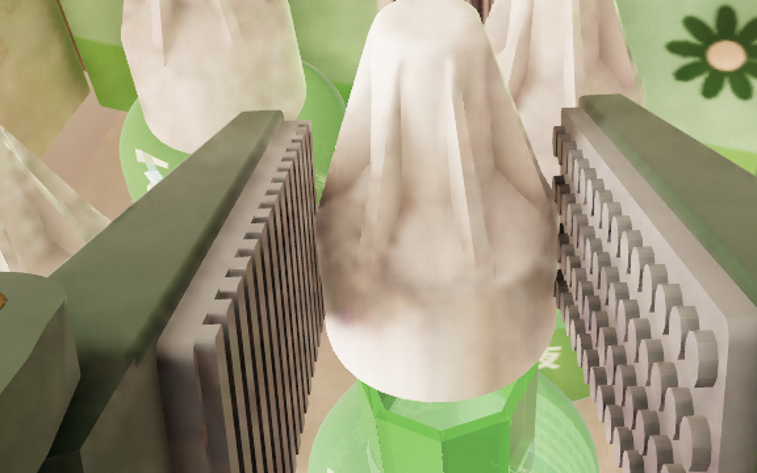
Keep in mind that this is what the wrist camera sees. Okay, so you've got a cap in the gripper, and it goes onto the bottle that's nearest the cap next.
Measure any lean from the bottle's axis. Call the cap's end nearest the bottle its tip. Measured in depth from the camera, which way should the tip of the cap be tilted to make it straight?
Away from the camera
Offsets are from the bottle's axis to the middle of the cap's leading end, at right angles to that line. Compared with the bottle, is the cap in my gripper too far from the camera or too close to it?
It's too far from the camera.
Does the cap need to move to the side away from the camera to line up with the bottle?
No
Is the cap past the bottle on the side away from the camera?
Yes
